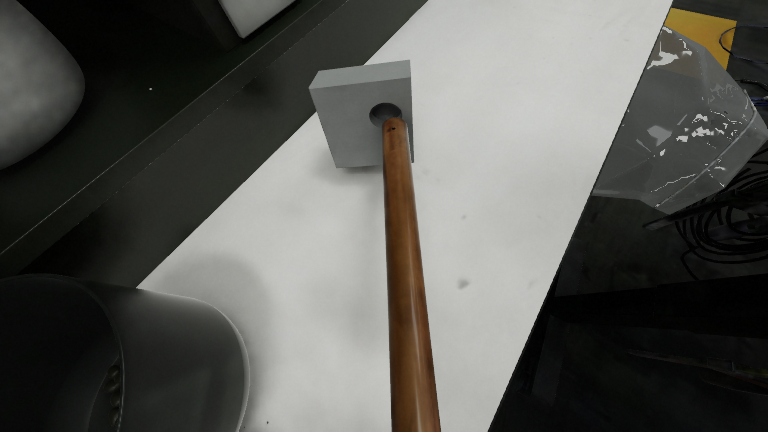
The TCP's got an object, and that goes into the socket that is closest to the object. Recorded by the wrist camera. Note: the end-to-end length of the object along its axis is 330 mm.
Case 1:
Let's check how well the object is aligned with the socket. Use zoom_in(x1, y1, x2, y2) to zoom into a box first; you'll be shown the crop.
zoom_in(360, 100, 460, 200)
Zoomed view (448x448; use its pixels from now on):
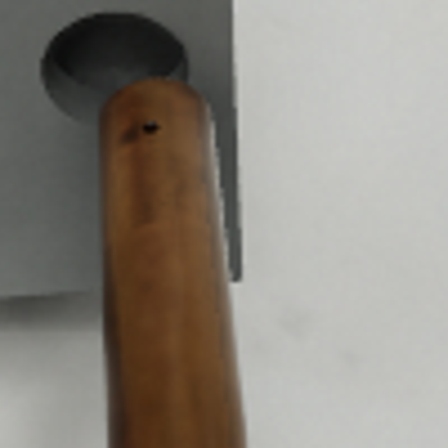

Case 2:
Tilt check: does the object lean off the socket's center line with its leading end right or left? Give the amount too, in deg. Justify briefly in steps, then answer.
Leading end at [153, 112]
50 mm back along its center line: [169, 334]
If it were straight, that would be at [144, 335]
The difference has a component of 24.4 px right
At about 8.62 px/mm, that's 24.4 / 8.62 = 2.8 mm
Its tail end leans asin(2.8 / 50) = 3° that way, so its leading end points left
Final answer: Left, 3 degrees

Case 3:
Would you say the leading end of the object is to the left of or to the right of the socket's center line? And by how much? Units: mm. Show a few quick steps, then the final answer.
Leading end at [153, 112], socket at [114, 72]
Gap along the axis ≈ 2.3 mm
Pushed straight in, it lands at [154, 104]
Its miss has a component of 41.2 px right
Scale that way ≈ 6.85 px/mm
Offset = 41.2 / 6.85 = 6.0 mm
Final answer: Right, 6.0 mm

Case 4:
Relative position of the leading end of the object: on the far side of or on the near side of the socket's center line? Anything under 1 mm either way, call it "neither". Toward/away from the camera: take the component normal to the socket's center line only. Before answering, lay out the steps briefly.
Leading end at [153, 112], socket at [114, 72]
Gap along the axis ≈ 2.3 mm
Pushed straight in, it lands at [154, 104]
Its miss has a component of 28.7 px to the far side
Scale that way ≈ 6.52 px/mm
Offset = 28.7 / 6.52 = 4.4 mm
Final answer: Far side

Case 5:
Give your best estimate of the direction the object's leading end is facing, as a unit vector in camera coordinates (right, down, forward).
[-0.01, -0.76, 0.65]

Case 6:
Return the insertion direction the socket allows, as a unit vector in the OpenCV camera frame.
[0.05, -0.76, 0.64]

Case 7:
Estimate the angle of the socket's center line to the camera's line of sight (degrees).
27 degrees

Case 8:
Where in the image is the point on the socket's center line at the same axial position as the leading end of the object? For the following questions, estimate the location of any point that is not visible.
[114, 81]
